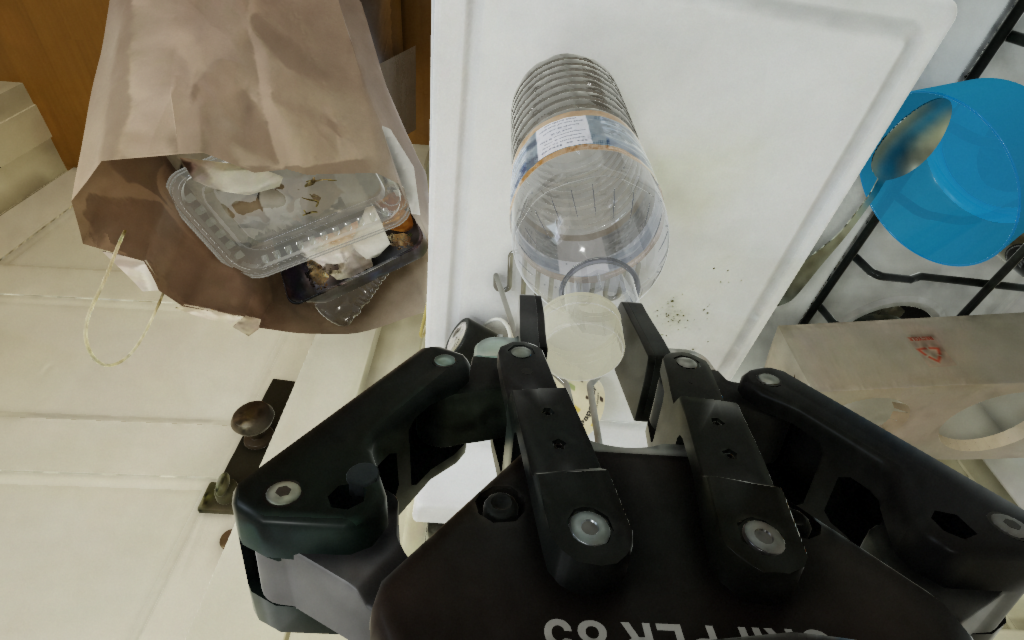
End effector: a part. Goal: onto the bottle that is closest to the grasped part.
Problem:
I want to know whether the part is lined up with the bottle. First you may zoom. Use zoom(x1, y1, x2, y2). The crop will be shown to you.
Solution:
zoom(480, 190, 710, 420)
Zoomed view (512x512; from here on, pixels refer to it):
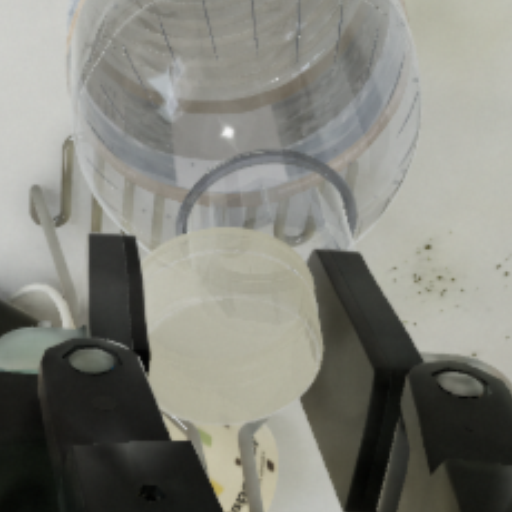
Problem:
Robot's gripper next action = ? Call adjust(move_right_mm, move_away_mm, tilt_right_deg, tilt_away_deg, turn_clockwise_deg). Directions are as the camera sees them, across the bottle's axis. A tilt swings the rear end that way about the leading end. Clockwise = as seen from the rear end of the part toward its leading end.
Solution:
adjust(8.7, 2.6, 0, 0, 0)
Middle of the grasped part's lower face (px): (218, 300)
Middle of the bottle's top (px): (274, 272)
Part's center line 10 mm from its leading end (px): (224, 348)
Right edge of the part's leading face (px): (314, 285)
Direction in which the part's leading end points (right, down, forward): [0.01, -0.67, 0.74]
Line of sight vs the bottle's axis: 42°
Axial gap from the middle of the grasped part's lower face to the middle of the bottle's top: 7 mm
